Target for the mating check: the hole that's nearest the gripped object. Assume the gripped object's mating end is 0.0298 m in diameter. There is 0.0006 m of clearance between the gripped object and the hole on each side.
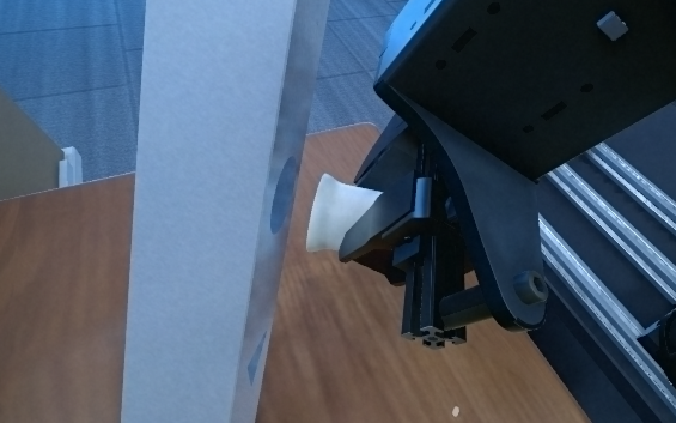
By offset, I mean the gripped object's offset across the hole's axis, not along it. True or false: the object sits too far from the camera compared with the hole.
False
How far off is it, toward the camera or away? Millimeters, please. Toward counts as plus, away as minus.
+3.6 mm
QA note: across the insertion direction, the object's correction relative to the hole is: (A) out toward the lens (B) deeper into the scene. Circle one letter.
B
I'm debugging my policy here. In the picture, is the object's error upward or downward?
Downward
